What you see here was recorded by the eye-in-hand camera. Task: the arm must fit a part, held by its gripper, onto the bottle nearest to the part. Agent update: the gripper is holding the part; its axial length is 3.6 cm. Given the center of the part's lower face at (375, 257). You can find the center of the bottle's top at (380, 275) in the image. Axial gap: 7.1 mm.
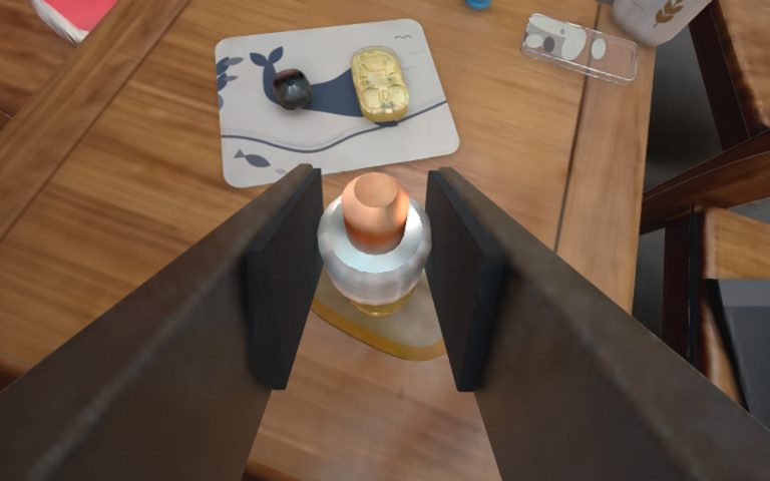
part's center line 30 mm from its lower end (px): (375, 205)
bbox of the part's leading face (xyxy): [326, 216, 423, 305]
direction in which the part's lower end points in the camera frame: [-0.03, 0.45, 0.89]
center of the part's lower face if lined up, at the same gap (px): (381, 271)
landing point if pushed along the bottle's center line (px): (374, 262)
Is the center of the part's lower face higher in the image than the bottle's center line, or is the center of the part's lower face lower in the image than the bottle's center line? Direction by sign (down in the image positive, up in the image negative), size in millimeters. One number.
-4.4
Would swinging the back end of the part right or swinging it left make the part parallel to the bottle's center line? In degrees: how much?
right, 1°
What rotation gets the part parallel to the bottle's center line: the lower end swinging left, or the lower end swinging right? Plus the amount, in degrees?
left, 1°
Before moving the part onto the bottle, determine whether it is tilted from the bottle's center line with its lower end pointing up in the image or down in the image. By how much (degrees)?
down, 9°
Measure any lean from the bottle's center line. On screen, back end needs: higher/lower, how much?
Lower, 9°
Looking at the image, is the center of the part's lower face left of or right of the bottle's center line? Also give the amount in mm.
left, 1.9 mm
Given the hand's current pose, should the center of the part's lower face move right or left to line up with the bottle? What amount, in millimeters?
right, 1.9 mm
